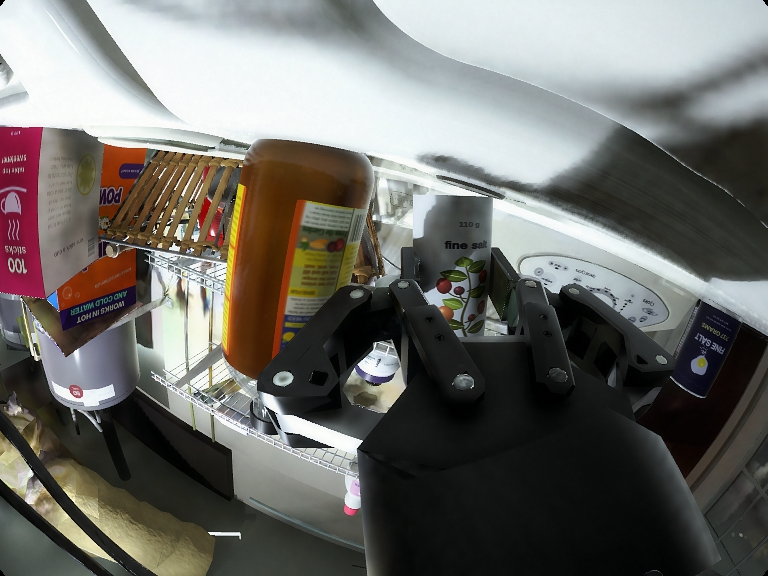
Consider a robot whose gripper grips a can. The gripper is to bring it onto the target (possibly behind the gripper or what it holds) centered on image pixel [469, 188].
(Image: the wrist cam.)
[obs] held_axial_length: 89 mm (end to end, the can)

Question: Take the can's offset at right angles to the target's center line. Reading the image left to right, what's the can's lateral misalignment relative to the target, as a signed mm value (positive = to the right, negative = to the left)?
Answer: -7 mm
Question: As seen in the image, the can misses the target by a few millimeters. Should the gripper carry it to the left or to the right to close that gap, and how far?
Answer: To the right, 7 mm
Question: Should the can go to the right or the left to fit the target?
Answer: It should go to the right.
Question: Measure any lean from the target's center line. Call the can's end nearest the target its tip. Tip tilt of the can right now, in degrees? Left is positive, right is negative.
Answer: +16°
